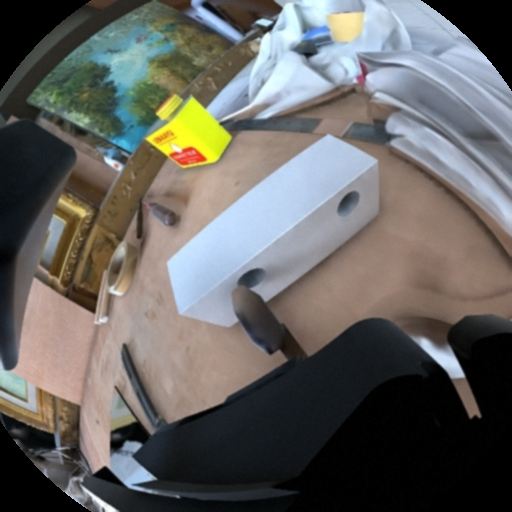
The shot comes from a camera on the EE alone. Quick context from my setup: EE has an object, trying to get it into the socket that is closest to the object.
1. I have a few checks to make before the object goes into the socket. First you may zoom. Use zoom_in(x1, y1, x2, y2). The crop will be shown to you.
zoom_in(170, 270, 320, 420)
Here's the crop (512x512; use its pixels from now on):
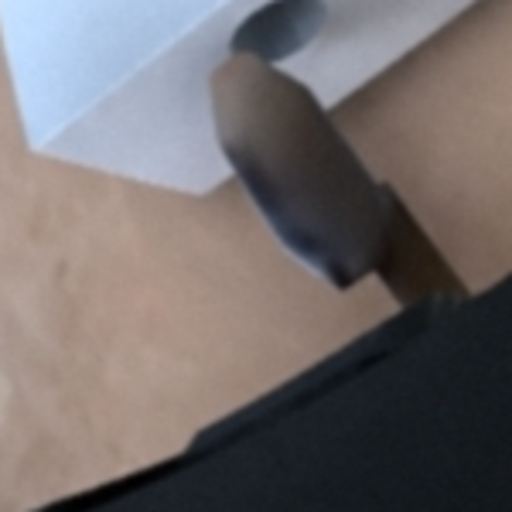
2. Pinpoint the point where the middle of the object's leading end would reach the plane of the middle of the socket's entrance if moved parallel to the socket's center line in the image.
(223, 53)
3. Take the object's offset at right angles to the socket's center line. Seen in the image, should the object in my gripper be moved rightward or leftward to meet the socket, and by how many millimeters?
Rightward, 10 mm
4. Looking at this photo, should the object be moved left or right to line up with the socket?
It should be moved right.
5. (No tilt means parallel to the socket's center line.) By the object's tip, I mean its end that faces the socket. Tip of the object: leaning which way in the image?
Left
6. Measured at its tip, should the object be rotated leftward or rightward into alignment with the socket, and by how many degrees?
Rightward, 7°
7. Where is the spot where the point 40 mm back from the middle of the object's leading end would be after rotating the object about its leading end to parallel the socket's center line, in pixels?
(336, 278)
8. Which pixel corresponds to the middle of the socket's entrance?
(279, 31)
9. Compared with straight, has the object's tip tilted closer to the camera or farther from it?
Closer to the camera.
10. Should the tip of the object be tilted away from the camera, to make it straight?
Yes
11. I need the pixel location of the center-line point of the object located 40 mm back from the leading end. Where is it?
(369, 265)
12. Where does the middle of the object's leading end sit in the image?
(230, 68)
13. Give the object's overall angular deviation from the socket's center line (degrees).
13 deg
